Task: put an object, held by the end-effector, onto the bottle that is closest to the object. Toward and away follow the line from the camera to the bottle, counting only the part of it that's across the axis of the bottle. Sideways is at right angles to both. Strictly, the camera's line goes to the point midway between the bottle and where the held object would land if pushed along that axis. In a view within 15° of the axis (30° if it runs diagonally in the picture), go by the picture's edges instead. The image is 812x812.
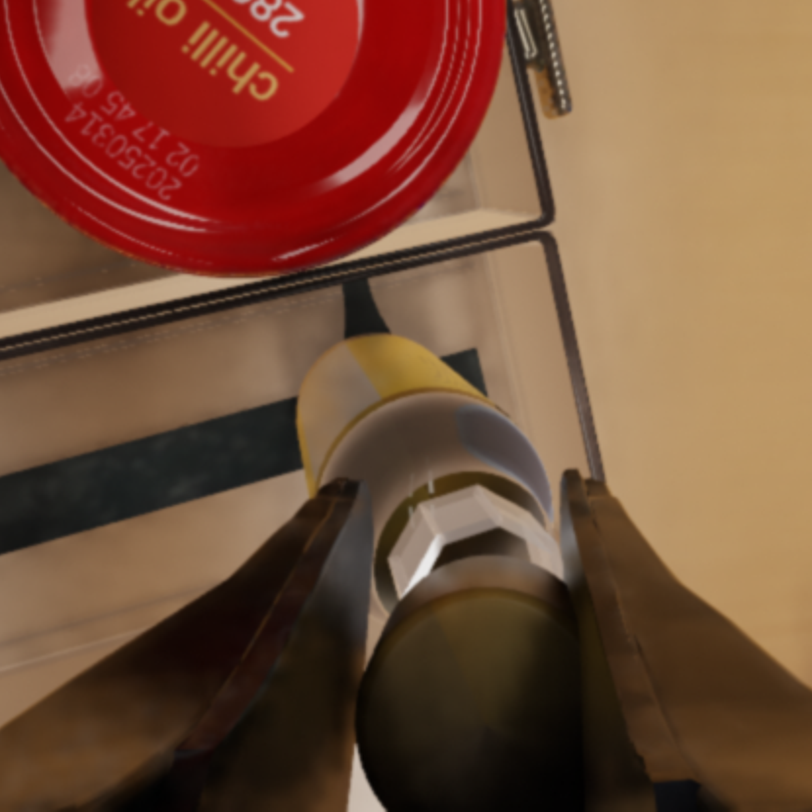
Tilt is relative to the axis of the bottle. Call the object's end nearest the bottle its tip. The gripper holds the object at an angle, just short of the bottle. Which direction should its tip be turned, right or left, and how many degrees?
Left, 8.2 degrees
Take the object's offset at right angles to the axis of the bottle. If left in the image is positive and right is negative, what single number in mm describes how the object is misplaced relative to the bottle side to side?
+3.9 mm
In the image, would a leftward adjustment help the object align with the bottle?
No
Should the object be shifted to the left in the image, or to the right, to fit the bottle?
It should be shifted to the right.
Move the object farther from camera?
No
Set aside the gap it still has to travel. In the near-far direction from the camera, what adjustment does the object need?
Move it nearer the camera.
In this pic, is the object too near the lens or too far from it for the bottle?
Too far
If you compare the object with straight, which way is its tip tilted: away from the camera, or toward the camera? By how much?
Away from the camera, 11.2 degrees
